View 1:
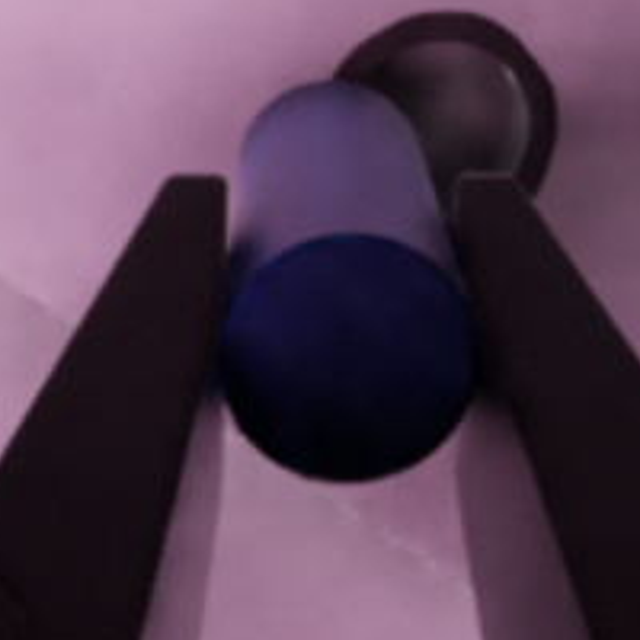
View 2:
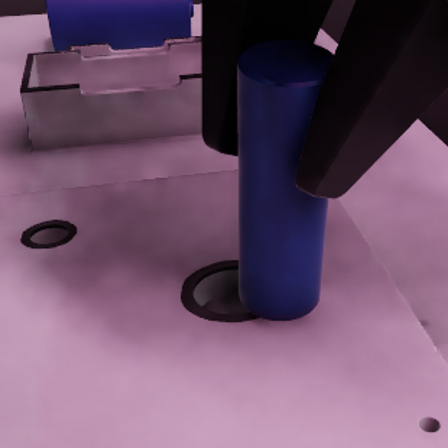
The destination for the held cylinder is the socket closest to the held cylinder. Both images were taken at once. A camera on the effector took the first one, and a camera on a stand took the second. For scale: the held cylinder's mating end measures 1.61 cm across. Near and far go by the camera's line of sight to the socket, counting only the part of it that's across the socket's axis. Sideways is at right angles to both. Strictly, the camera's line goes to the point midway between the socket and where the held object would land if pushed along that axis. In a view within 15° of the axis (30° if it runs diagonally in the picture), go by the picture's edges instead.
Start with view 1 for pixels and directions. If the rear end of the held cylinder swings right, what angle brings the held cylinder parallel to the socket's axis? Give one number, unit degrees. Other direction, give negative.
4
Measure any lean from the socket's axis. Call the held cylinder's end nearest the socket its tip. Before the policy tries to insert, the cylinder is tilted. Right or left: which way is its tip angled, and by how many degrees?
Right, 4 degrees
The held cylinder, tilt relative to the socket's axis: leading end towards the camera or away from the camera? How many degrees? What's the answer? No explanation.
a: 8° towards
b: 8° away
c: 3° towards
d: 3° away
b
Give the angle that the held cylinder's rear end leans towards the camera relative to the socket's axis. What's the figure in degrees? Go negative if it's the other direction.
8
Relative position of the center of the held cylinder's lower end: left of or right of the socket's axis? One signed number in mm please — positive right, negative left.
-9.8
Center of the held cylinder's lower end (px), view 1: [330, 170]
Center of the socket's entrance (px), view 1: [438, 134]
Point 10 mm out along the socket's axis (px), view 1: [461, 170]
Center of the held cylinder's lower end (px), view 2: [279, 294]
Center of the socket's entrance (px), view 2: [234, 289]
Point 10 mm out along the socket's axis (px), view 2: [232, 247]
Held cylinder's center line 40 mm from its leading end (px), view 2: [286, 115]
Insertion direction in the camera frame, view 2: [0.01, 0.85, 0.53]
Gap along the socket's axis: 1.6 mm
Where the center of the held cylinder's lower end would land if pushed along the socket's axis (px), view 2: [279, 300]
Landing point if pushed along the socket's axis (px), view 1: [327, 164]
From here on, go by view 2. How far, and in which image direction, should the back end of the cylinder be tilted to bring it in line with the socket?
2° to the left
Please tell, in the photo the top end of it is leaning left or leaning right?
right
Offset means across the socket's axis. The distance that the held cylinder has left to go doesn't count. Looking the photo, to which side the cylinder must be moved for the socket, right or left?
Left
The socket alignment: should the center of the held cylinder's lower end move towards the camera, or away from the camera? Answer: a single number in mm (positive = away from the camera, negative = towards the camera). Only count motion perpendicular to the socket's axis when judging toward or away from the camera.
4.6
